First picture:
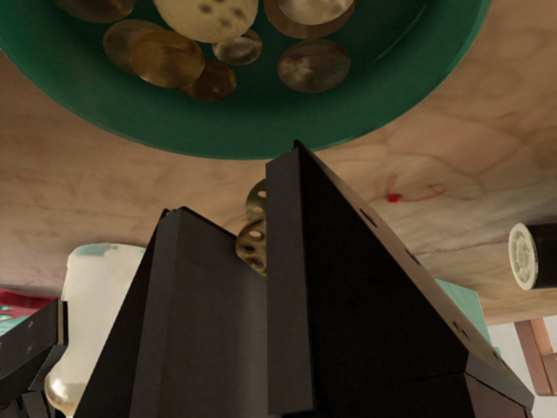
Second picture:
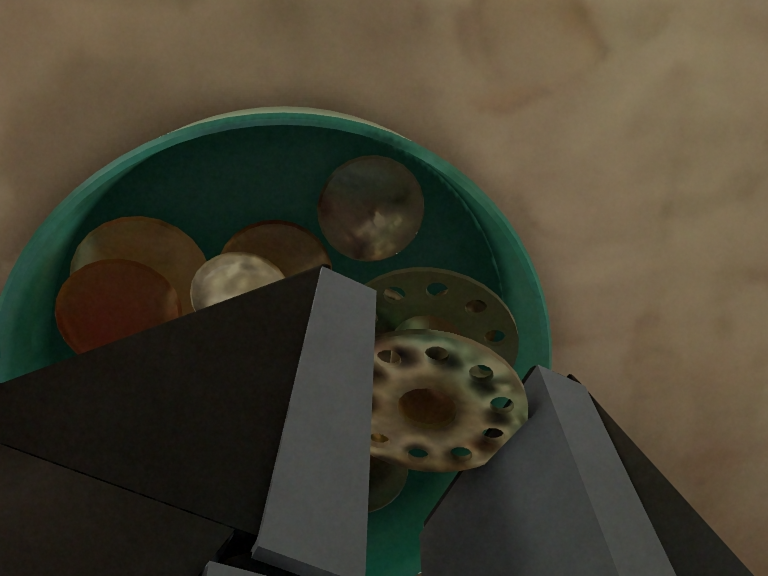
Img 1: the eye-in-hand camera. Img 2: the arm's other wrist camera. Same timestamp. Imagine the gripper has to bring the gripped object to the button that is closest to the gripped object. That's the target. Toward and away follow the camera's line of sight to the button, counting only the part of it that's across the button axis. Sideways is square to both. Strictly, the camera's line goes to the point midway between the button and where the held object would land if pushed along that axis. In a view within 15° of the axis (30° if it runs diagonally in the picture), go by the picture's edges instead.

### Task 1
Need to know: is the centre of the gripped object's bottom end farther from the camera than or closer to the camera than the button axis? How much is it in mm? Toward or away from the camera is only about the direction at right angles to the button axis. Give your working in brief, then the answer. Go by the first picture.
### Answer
The first picture: leading end at (294, 209), button at (314, 71)
The second picture: leading end at (428, 338), button at (372, 211)
Let g be the gap along the axis, d the offset away from the first picture's camera, and s the offset to the right in the first picture
s ≈ -6.0 mm
In the first picture it looks 26.8 mm out along the axis: 0.77 g + 0.64 d + 0.02 s = 26.8
In the second picture it looks -2.4 mm across the axis (right is positive): 1.0 d - 0.01 s = -2.4
Solving: g = 37.0 mm, d = -2.5 mm
=> closer, 2.5 mm

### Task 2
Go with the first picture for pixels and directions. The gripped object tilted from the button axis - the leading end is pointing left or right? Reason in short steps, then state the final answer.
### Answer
Leading end at (294, 209)
10 mm back along its center line: (290, 246)
If it were straight, that would be at (297, 256)
The difference has a component of 5.8 px left
At about 5.16 px/mm, that's 5.8 / 5.16 = 1.1 mm
Its rear end leans asin(1.1 / 10) = 6° that way, so its leading end points right
=> right

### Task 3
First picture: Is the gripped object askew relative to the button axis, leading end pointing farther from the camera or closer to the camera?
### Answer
farther
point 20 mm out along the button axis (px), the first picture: (319, 142)
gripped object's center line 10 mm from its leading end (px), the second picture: (423, 402)
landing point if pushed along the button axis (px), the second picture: (379, 248)
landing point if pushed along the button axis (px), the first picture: (288, 66)

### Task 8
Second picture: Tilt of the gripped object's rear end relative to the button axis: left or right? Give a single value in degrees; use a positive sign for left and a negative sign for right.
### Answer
22
